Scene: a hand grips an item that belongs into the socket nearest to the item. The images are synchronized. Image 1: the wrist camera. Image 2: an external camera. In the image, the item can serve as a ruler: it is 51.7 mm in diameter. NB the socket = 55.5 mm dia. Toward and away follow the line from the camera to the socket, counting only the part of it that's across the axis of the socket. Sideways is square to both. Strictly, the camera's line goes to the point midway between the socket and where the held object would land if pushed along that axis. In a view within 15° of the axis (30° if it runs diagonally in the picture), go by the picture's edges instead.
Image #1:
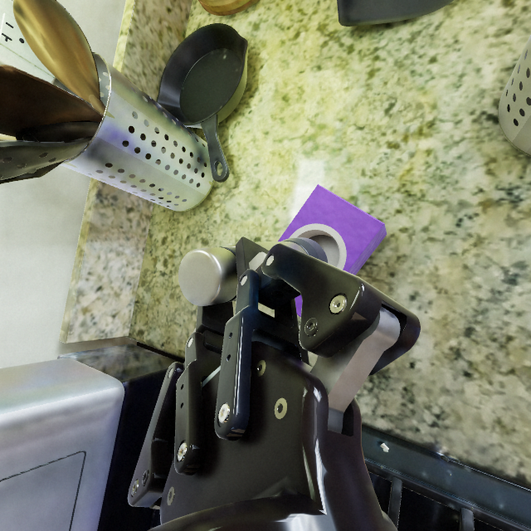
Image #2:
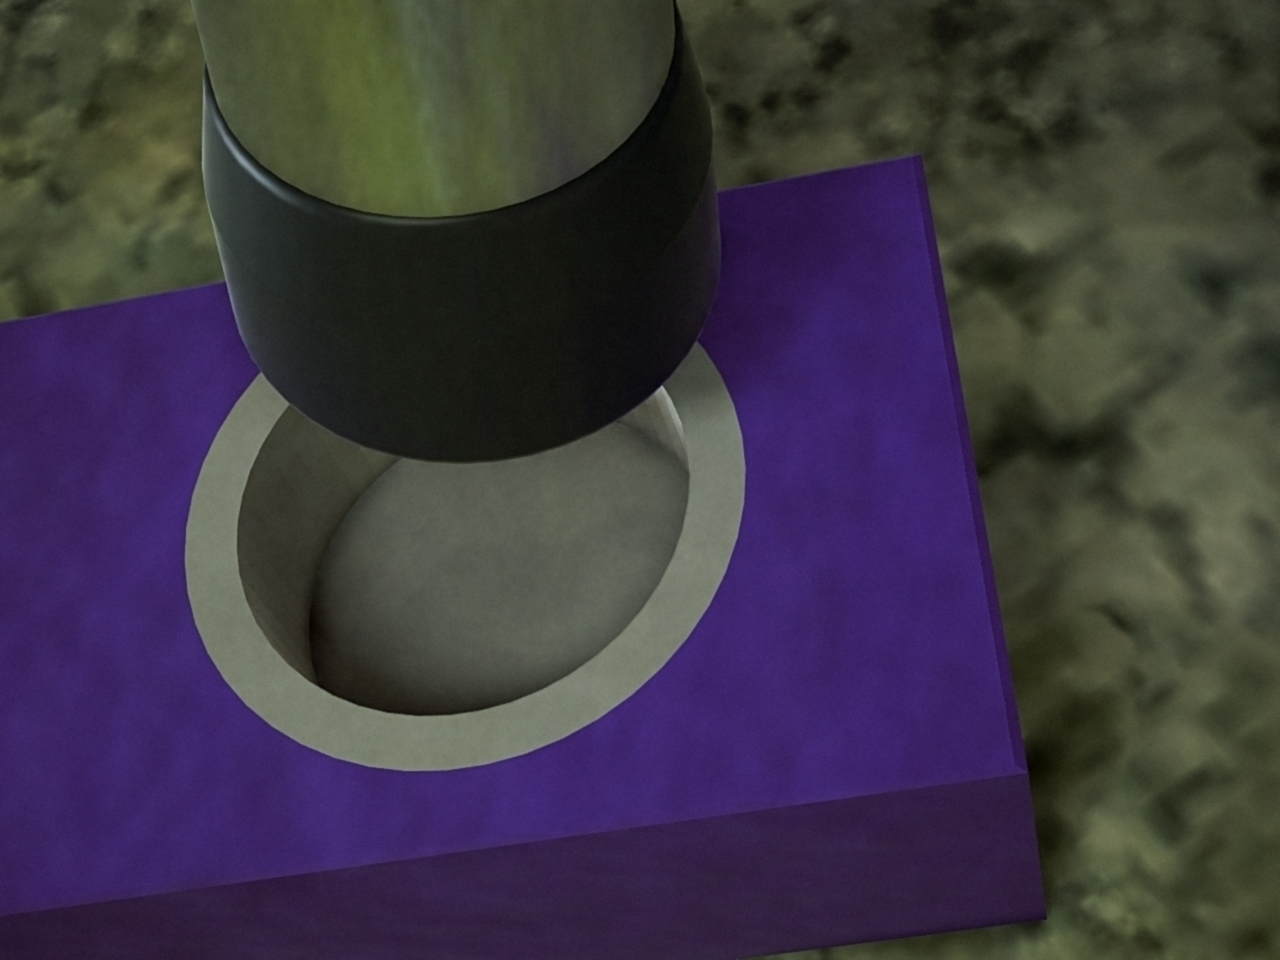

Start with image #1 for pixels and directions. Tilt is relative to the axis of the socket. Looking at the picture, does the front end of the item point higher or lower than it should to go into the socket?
higher
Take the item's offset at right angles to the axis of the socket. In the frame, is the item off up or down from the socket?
down
